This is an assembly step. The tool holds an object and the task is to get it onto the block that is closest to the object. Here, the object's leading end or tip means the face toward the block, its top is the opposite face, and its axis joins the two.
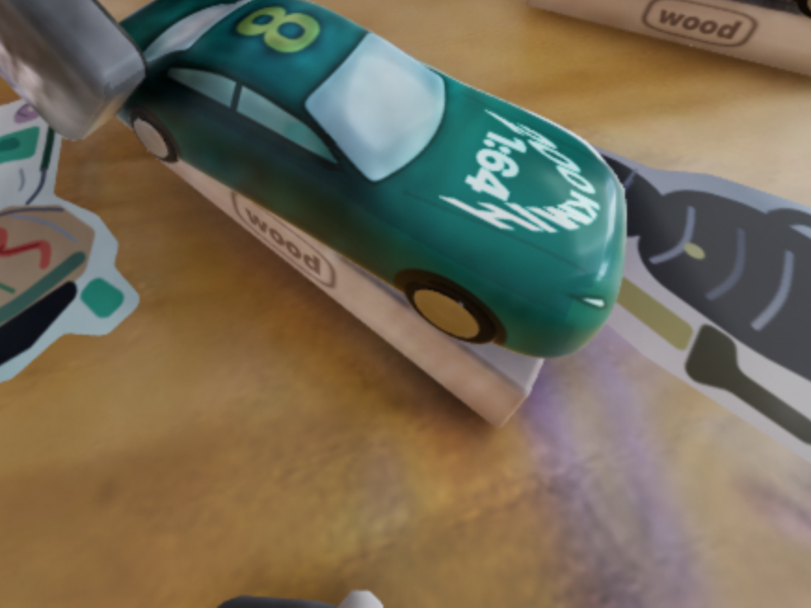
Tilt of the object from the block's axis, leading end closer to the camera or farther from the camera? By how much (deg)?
2° closer

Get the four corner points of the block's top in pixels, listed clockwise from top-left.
[125, 101], [224, 36], [597, 239], [528, 400]

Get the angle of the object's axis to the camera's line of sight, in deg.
40

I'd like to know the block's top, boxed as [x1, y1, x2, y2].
[125, 36, 597, 400]

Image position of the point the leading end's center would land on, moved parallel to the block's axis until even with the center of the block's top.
[325, 189]

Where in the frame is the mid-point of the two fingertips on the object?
[193, 43]

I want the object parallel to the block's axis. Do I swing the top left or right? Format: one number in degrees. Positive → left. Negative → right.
+1

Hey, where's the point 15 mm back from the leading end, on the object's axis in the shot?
[327, 85]

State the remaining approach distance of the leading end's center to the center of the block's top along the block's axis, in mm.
6 mm

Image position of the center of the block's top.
[328, 160]

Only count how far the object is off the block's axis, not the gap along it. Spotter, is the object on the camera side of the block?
Yes

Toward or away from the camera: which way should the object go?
Away from the camera

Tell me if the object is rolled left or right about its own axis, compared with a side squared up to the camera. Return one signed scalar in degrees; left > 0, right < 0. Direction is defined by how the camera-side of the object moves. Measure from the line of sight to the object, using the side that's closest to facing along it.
+31

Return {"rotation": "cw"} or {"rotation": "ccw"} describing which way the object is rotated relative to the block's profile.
{"rotation": "ccw"}

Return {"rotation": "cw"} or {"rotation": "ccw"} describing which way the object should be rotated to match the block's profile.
{"rotation": "cw"}

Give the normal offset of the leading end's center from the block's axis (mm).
6
